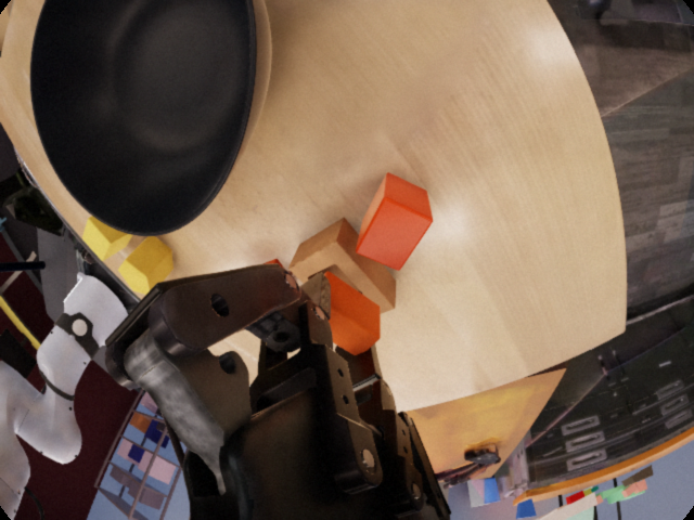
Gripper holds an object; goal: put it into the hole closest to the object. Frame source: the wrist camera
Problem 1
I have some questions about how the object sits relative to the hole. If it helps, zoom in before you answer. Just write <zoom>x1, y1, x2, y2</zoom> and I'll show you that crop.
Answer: <zoom>260, 190, 450, 380</zoom>
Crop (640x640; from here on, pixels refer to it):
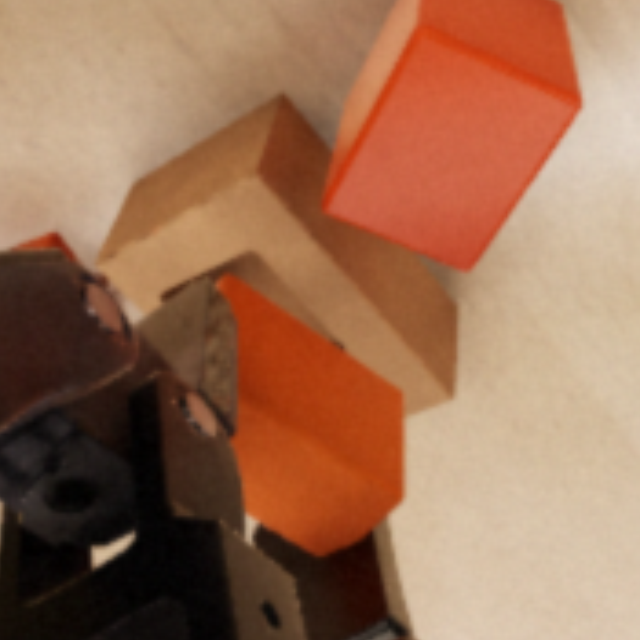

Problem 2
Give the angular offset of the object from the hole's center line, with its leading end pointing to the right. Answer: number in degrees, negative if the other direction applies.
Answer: -1

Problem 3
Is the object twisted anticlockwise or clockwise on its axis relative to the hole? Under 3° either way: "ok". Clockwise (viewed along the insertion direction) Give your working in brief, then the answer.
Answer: Across its leading end, its midline runs from [192, 306] to [373, 427]
Matched to the hole, that would run from [216, 286] to [349, 444]
So it's rolled about 17° anticlockwise
Answer: Anticlockwise

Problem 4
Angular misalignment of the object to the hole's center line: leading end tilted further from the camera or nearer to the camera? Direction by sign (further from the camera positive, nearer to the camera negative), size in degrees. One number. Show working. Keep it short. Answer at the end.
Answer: If it were straight, the object would be seen about 46° from end-on
It's seen about 35° from end-on
Its tail end leans 46 - 35 = 11° nearer to the camera, so its leading end points further from the camera
Answer: 11

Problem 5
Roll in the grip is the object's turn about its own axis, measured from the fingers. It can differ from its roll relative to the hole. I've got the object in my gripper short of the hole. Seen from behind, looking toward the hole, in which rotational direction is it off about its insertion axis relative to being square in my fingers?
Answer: Counter-clockwise

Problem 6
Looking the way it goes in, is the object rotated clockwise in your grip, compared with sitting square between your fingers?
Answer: No

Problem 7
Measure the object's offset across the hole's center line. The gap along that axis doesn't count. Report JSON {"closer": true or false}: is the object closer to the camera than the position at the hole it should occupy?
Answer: {"closer": true}

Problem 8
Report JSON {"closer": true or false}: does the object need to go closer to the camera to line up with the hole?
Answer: {"closer": false}

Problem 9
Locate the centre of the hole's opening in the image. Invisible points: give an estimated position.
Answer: [271, 344]

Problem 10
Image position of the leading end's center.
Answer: [285, 369]

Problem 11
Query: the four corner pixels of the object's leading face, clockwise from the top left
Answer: [226, 266], [410, 392], [338, 460], [161, 344]

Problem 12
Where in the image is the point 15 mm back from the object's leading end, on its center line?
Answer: [275, 423]

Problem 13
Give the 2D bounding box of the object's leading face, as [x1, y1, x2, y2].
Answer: [161, 266, 410, 460]

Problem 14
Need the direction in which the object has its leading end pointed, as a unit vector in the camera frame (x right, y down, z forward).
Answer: [0.10, -0.44, 0.89]

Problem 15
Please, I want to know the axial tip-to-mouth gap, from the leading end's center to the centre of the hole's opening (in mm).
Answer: 20.5

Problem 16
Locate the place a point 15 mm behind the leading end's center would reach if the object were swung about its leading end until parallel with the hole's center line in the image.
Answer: [269, 436]

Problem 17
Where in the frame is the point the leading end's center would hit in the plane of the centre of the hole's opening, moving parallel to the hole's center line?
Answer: [303, 289]
